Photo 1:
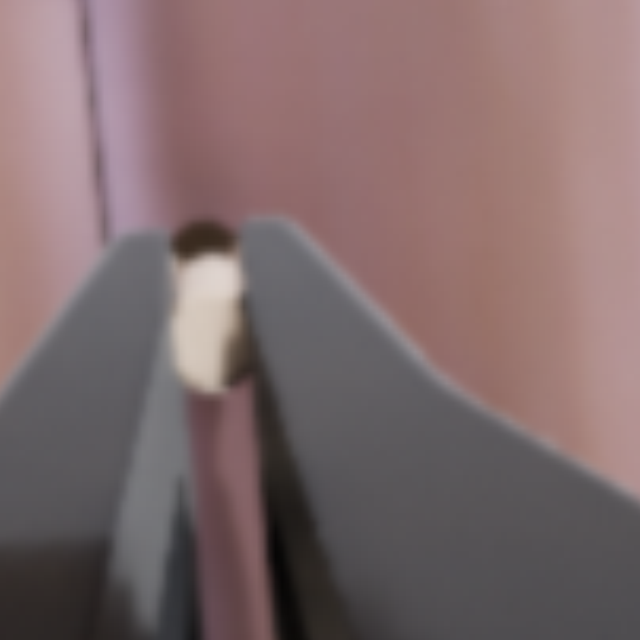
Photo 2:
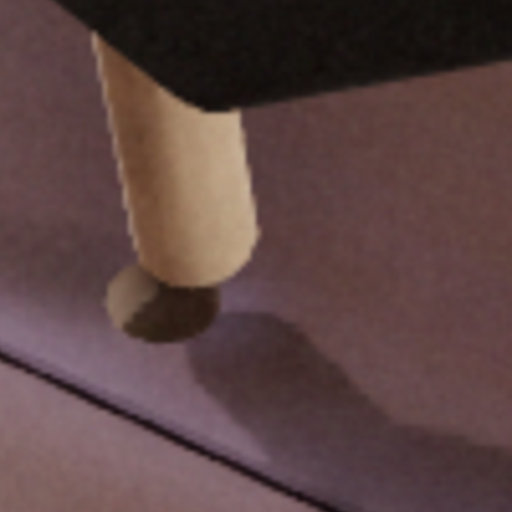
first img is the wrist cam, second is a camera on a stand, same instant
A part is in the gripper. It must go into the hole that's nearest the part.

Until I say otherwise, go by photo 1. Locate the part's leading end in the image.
(213, 296)
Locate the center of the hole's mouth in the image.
(205, 259)
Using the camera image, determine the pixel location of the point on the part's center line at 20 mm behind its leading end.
(212, 323)
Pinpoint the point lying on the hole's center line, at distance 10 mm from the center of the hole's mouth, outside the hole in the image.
(208, 286)
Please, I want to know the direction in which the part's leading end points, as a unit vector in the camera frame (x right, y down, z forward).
[0.03, 0.00, 1.00]
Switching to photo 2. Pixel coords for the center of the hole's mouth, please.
(163, 299)
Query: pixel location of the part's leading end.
(197, 250)
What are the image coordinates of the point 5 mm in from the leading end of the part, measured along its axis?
(183, 172)
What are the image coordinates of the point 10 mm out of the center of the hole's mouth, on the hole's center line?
(157, 152)
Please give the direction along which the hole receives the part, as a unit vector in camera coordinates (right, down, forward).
[0.08, 0.67, 0.74]
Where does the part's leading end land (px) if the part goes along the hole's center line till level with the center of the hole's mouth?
(199, 310)
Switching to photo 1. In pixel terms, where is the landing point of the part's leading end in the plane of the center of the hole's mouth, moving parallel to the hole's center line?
(211, 285)
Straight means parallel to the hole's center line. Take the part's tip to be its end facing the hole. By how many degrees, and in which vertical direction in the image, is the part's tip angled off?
6° down
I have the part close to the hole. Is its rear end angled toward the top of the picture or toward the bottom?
Top
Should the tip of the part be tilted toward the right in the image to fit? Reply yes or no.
no
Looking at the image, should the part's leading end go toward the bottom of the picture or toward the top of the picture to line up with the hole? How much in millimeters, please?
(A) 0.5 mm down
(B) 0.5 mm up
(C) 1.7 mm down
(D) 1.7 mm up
D
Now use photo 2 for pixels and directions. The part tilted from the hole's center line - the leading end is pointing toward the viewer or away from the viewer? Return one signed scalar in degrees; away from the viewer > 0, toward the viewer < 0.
-3
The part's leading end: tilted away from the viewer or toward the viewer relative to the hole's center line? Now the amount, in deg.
toward, 3°
